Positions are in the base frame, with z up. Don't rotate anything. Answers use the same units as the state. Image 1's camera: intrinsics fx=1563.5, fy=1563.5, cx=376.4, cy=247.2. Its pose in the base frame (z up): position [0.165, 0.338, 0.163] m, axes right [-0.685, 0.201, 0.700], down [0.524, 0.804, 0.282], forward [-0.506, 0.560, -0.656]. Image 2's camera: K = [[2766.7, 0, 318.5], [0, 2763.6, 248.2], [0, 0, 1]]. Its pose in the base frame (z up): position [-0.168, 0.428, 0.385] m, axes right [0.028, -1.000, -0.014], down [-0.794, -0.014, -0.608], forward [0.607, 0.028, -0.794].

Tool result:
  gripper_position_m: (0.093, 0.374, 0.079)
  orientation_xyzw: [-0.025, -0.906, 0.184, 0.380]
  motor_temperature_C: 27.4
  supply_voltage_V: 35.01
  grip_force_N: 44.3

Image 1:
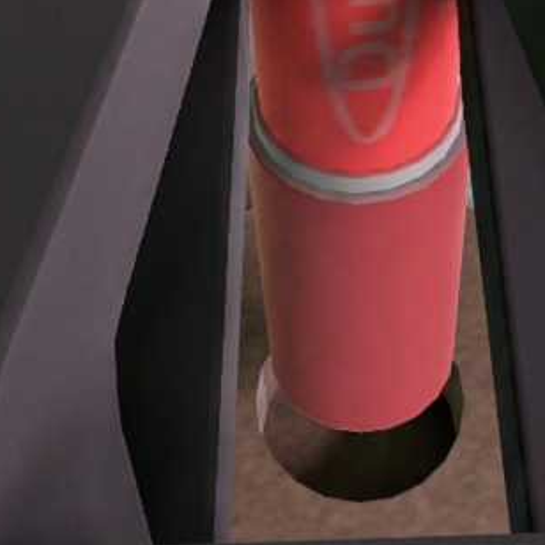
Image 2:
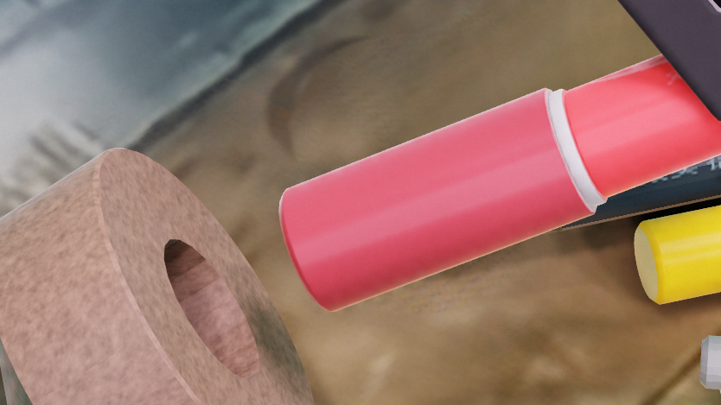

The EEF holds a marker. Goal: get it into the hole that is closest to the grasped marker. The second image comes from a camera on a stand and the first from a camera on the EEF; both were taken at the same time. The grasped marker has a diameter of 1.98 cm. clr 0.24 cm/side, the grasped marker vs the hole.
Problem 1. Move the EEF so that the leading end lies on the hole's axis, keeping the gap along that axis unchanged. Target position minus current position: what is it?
(0.000, 0.000, 0.000)

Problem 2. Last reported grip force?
44.3 N
